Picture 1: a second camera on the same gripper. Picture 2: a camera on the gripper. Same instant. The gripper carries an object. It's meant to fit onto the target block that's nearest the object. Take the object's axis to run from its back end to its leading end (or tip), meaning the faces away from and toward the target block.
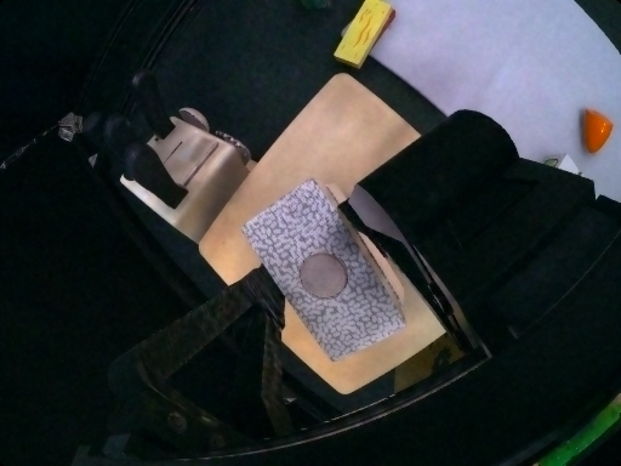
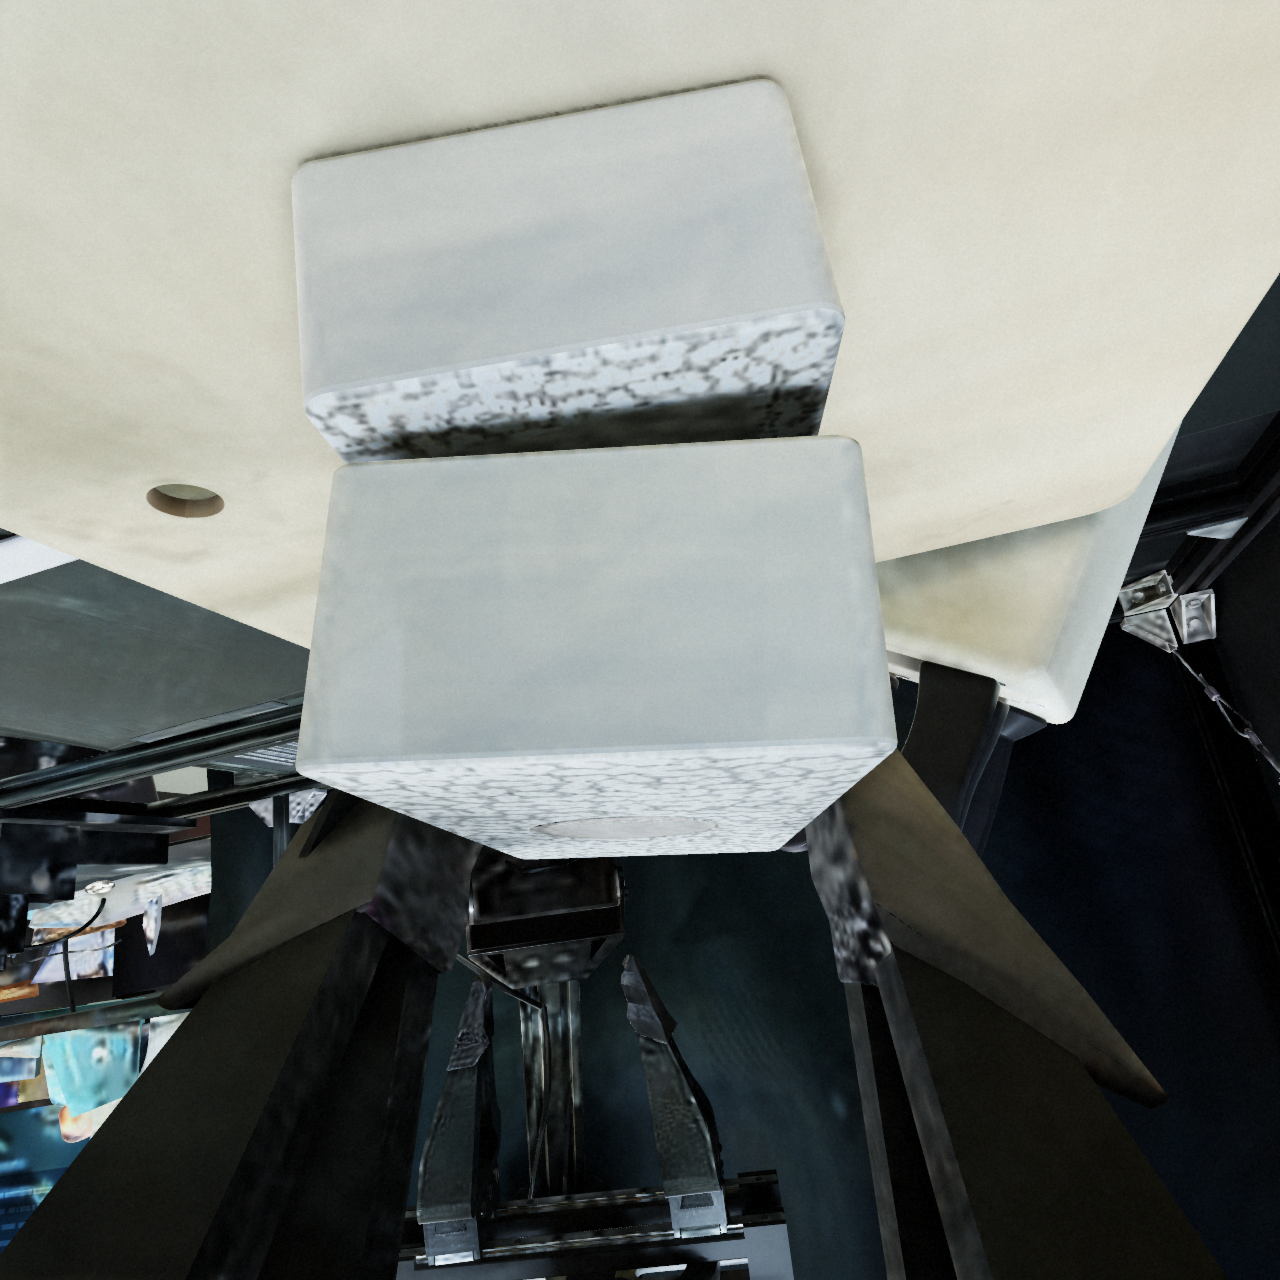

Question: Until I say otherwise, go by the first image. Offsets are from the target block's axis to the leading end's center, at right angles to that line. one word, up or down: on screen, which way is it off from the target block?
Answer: up

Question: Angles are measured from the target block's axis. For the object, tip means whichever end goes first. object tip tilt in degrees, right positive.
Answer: -5.9

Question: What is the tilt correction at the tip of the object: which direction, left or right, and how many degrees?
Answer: Right, 5.9°

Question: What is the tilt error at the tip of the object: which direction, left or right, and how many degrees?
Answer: Left, 5.9°

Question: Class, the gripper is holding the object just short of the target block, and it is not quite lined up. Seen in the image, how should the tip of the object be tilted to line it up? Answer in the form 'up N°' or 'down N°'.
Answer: up 2.3°

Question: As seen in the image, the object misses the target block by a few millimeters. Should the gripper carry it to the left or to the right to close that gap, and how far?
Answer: To the right, 1.5 mm

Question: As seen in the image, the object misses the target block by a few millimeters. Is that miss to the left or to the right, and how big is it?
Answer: To the left, 1.5 mm

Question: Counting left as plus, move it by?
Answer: -1.5 mm
